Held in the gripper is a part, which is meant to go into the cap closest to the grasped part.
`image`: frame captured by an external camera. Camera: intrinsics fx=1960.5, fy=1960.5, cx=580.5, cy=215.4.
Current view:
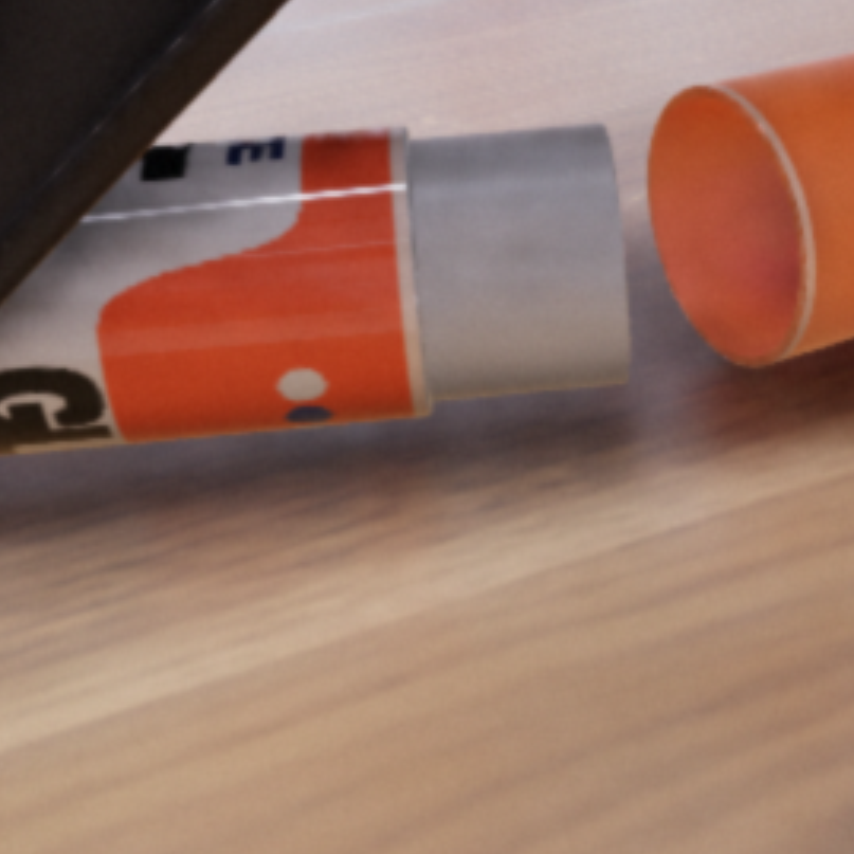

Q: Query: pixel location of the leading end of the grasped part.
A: x=614, y=252

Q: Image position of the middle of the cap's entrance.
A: x=721, y=227

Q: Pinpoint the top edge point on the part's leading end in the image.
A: x=603, y=122

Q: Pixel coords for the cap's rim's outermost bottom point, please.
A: x=755, y=357

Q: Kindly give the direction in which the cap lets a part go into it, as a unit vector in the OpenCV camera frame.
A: [0.87, -0.22, 0.45]

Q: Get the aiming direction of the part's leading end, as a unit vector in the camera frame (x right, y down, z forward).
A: [0.99, -0.09, 0.06]

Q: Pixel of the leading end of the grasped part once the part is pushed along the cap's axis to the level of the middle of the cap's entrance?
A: x=721, y=224

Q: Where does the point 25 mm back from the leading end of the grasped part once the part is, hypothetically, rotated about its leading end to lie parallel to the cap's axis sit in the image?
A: x=365, y=318

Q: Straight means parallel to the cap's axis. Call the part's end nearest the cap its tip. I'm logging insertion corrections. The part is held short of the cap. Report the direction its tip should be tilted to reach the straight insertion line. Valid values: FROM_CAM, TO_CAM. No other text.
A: FROM_CAM

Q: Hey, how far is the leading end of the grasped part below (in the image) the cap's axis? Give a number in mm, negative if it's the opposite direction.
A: 0

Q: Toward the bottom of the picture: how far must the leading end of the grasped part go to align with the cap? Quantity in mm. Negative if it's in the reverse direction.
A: 0

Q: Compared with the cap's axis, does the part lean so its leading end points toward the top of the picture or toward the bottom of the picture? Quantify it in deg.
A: 9.6° down
